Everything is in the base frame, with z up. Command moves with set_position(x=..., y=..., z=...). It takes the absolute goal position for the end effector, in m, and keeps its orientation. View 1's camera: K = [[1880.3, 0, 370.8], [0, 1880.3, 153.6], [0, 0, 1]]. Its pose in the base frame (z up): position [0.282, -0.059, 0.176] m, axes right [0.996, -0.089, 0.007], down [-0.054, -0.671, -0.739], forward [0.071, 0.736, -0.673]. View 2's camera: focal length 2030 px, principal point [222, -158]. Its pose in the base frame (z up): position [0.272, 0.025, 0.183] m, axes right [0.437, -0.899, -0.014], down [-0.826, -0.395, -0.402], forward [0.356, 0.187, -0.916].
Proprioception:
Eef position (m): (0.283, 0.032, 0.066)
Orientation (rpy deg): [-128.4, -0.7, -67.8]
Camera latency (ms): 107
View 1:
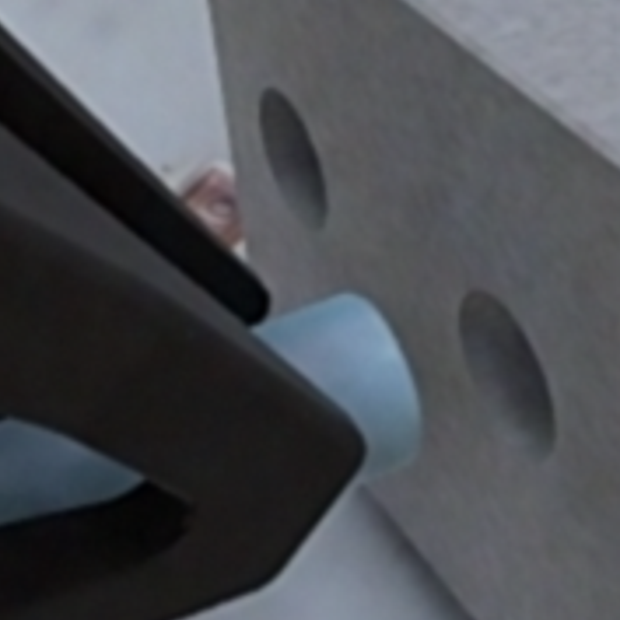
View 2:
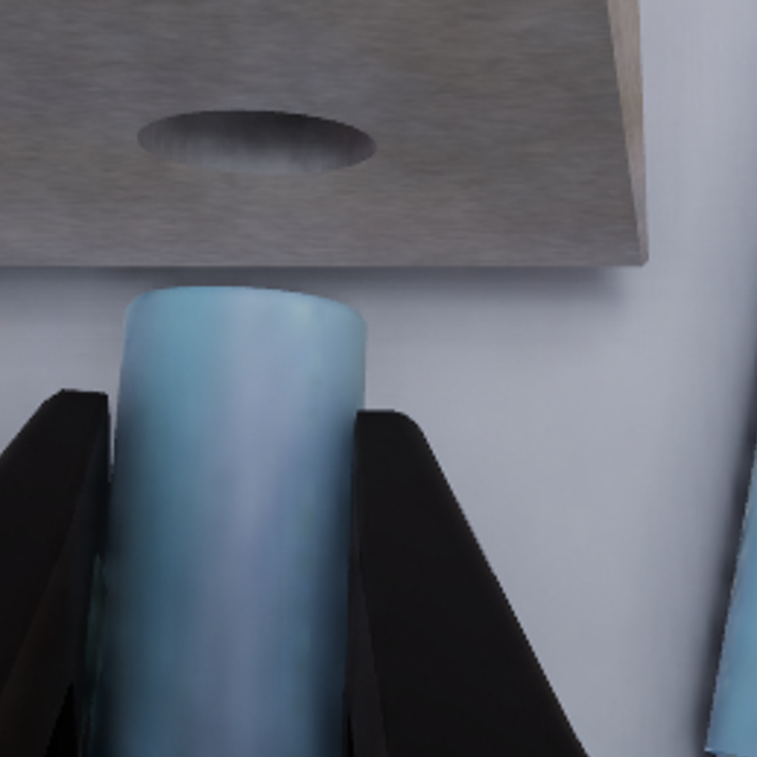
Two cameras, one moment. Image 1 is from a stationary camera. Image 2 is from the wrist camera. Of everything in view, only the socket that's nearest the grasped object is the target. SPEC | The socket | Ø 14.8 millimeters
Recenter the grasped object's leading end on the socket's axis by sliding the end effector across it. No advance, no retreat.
set_position(x=0.283, y=0.032, z=0.060)

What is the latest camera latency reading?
107 ms

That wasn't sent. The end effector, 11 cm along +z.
set_position(x=0.283, y=0.032, z=0.176)
